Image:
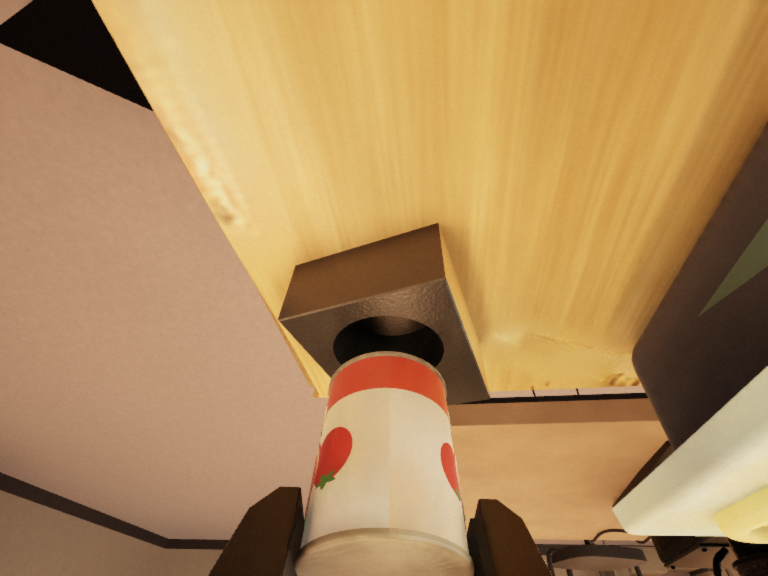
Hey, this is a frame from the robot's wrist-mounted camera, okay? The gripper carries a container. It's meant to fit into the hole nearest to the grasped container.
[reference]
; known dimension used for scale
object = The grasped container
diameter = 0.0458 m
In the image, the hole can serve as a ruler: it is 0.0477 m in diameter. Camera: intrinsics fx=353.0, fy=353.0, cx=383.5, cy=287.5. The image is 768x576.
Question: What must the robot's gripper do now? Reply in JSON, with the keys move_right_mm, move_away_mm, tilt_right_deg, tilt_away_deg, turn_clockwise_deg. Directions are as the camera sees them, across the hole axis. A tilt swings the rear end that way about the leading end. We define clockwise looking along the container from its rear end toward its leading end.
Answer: {"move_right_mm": -0.2, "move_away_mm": 0.3, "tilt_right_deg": -1, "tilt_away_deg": 11, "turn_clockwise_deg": 0}
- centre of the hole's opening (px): [388, 352]
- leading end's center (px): [387, 392]
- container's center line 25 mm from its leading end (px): [386, 453]
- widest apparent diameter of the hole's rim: 111 px
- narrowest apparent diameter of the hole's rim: 65 px
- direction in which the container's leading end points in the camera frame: [0.02, -0.56, 0.83]
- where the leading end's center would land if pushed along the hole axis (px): [388, 351]
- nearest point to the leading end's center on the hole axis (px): [386, 393]
